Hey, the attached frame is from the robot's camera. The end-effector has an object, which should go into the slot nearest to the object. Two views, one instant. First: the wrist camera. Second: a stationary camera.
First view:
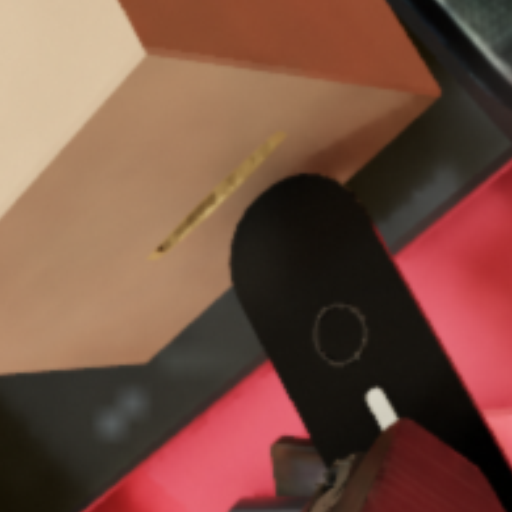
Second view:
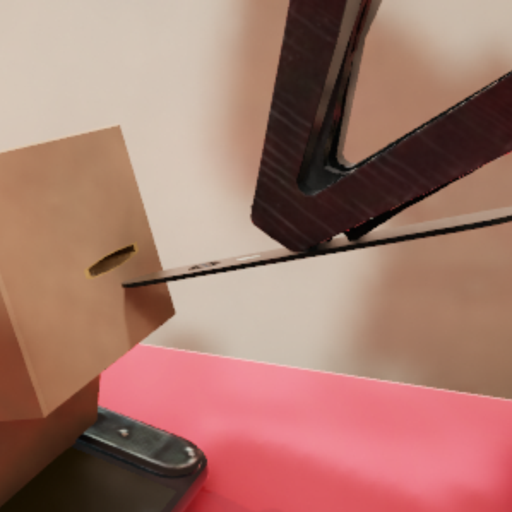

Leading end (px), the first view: (266, 192)
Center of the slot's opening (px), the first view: (215, 198)
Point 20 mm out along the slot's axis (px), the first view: (302, 361)
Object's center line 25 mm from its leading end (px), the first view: (377, 395)
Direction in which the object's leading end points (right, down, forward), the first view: [-0.43, -0.85, 0.32]
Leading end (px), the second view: (129, 282)
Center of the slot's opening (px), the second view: (113, 260)
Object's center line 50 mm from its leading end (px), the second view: (378, 237)
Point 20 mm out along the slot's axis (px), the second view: (200, 240)
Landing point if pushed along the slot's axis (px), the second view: (126, 282)
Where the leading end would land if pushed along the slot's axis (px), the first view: (263, 187)

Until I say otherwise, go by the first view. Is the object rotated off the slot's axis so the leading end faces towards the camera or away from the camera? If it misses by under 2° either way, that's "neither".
neither

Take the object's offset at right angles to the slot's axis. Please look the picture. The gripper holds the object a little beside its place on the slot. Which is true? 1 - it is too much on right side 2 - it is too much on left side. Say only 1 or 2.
1

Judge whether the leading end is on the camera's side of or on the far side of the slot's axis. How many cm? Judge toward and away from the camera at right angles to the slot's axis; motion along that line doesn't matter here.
Far side, 0.3 cm
